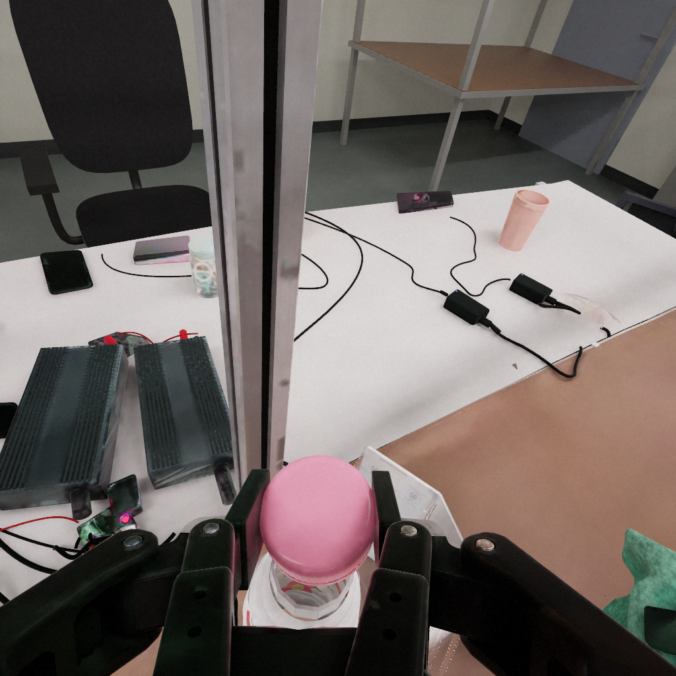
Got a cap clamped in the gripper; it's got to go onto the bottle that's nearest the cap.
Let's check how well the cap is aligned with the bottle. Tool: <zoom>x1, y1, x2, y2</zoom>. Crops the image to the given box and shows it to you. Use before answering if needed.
<zoom>190, 400, 440, 650</zoom>
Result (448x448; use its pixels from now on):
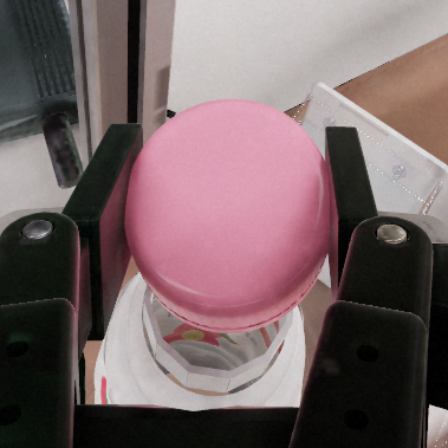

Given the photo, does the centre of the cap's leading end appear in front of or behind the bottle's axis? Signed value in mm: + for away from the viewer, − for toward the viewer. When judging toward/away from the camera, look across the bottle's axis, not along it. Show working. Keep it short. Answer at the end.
Lower end at (232, 220), bottle at (221, 290)
Gap along the axis ≈ 29.2 mm
Pushed straight on, it lands at (220, 269)
Its miss has a component of 19.4 px away from the viewer
Scale that way ≈ 4.69 px/mm
Offset = 19.4 / 4.69 = 4.1 mm
Final answer: 4.1

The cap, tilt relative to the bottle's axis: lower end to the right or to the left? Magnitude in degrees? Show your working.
Lower end at (232, 220)
10 mm back along its center line: (229, 204)
If it were straight, that would be at (236, 199)
The difference has a component of 5.9 px to the left
At about 5.17 px/mm, that's 5.9 / 5.17 = 1.1 mm
Its rear end leans asin(1.1 / 10) = 6° that way, so its lower end points to the right
Final answer: 6 degrees right

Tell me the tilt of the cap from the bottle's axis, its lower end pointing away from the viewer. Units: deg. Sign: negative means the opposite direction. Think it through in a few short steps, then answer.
If it were straight, the cap would be seen about 22° from end-on
It's seen about 16° from end-on
Its rear end leans 22 - 16 = 6° toward the viewer, so its lower end points away from the viewer
Final answer: 6

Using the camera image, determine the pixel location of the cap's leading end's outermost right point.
(329, 243)

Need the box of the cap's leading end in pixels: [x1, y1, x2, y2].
[133, 124, 330, 333]

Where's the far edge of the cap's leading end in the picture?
(254, 126)

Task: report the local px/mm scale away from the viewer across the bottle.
4.8

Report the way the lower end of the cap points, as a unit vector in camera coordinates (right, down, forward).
[0.01, 0.64, 0.77]
